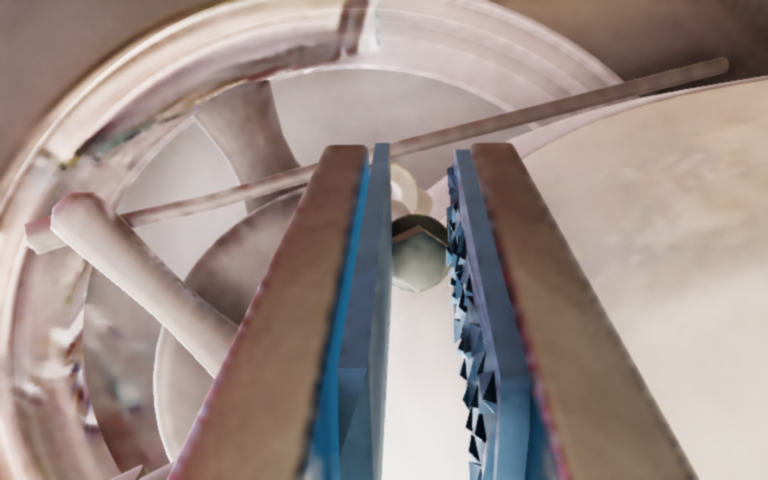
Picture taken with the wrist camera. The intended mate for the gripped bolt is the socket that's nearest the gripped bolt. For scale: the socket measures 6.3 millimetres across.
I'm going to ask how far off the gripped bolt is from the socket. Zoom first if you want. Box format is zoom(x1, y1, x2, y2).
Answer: zoom(330, 140, 430, 240)
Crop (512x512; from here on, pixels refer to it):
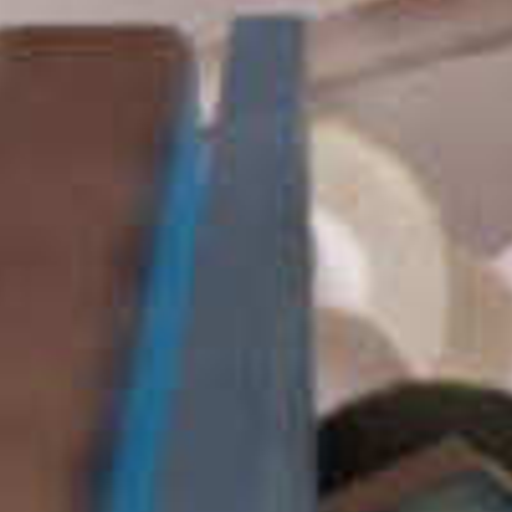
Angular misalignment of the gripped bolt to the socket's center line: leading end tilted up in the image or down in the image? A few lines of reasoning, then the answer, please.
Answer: Leading end at [325, 379]
20 mm back along its center line: [381, 481]
If it were straight, that would be at [364, 437]
The difference has a component of 44.8 px down in the image
At about 29.4 px/mm, that's 44.8 / 29.4 = 1.5 mm
Its tail end leans asin(1.5 / 20) = 4° that way, so its leading end points up in the image
Answer: up
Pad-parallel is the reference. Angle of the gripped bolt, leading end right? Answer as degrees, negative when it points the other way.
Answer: -7
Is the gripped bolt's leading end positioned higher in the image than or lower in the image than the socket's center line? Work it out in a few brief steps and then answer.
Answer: Leading end at [325, 379], socket at [281, 287]
Gap along the axis ≈ 11.1 mm
Pushed straight in, it lands at [308, 353]
Its miss has a component of 66.8 px down in the image
Scale that way ≈ 23.43 px/mm
Offset = 66.8 / 23.43 = 2.9 mm
Answer: lower
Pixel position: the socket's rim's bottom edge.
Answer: [281, 363]
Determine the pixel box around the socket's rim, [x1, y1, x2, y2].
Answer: [205, 210, 357, 362]
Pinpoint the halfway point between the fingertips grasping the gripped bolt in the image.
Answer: [454, 358]
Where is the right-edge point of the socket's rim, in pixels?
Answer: [358, 287]
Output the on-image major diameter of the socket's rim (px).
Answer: 153 px
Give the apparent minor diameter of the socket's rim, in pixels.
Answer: 151 px
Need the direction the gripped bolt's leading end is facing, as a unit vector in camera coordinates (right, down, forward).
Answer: [-0.08, -0.21, 0.97]
